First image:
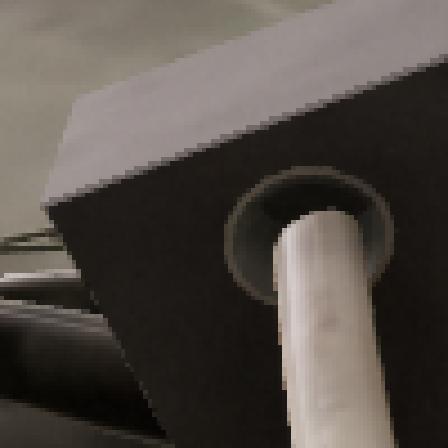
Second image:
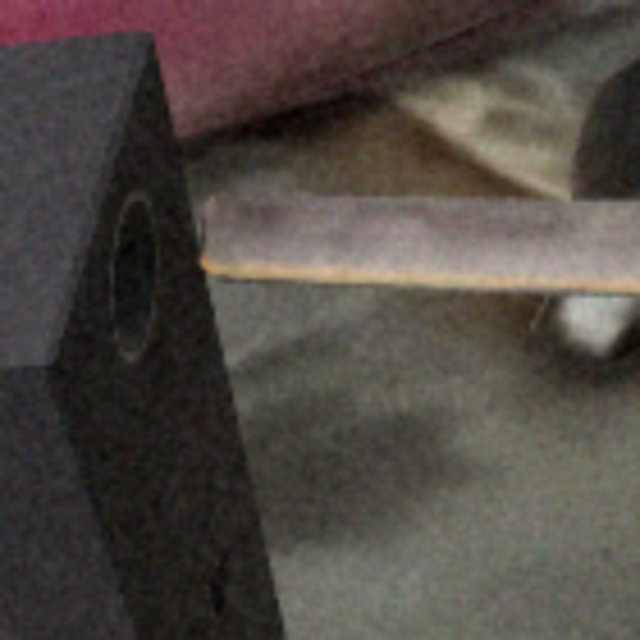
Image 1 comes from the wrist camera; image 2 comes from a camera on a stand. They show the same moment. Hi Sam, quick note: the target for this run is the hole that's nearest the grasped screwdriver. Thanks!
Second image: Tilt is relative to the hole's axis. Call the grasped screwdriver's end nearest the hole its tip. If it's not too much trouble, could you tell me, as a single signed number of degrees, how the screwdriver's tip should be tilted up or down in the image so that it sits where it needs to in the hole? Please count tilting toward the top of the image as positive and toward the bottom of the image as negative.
-5°
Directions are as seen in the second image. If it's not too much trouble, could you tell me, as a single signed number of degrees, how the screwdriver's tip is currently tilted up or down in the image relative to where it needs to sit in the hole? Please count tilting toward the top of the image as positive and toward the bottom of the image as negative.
+5°
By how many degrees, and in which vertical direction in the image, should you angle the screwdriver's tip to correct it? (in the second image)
5° down
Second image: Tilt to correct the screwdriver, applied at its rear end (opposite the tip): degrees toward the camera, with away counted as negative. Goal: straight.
10°
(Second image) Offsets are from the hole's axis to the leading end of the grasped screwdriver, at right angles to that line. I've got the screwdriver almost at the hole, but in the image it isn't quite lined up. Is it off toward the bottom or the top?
top
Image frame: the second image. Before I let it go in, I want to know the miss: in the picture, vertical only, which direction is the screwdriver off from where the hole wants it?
Up
